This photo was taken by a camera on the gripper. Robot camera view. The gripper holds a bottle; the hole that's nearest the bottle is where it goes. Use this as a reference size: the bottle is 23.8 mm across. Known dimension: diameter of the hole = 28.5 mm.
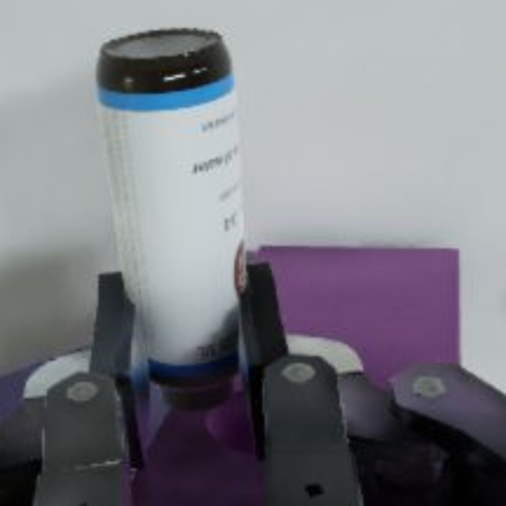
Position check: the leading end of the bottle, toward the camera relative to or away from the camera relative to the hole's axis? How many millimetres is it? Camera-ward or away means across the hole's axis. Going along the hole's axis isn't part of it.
toward, 0.7 mm
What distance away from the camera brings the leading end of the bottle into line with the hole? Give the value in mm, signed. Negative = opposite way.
0.7
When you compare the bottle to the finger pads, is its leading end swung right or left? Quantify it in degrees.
right, 1 degree
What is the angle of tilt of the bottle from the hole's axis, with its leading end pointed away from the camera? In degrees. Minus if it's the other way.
6
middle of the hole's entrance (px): (272, 417)
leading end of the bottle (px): (196, 388)
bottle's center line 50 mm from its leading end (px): (173, 163)
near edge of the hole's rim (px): (278, 455)
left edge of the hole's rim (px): (206, 422)
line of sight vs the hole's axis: 58 degrees
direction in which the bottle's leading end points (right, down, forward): [0.08, 0.85, 0.52]
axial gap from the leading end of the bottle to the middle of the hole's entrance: 9.0 mm
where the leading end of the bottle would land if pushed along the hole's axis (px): (200, 424)
